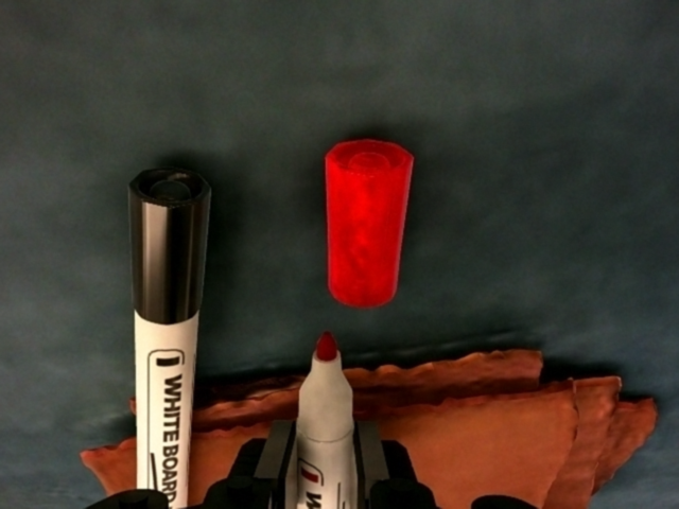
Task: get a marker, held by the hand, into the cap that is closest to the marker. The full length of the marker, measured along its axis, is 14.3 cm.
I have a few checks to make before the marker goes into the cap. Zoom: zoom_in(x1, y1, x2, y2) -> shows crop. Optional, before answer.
zoom_in(160, 220, 420, 480)
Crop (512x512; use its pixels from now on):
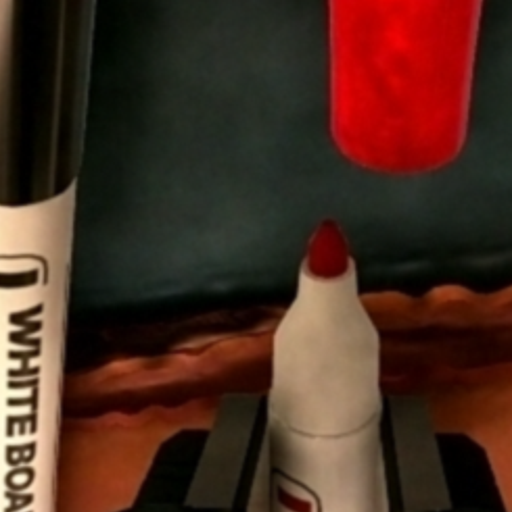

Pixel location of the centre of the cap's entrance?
[398, 133]

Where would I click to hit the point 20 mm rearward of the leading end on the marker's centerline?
[326, 359]

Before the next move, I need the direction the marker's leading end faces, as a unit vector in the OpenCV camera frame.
[0.03, -0.90, -0.44]

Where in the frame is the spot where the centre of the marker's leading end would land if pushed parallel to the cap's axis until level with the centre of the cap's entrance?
[330, 146]

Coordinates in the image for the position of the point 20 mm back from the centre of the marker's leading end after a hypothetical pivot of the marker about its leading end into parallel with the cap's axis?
[327, 345]

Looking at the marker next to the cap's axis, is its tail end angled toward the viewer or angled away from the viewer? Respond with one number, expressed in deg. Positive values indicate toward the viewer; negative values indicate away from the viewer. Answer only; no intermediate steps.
7

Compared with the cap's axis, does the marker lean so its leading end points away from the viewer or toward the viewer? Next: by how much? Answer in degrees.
7° away

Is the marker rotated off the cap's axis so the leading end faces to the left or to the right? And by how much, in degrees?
0°

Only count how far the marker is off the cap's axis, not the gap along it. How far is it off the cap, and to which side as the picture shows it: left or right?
7.5 mm to the left

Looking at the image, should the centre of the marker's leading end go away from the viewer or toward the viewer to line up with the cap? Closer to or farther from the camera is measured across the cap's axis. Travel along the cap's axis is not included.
Away

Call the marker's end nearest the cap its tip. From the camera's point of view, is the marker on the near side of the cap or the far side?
The near side.
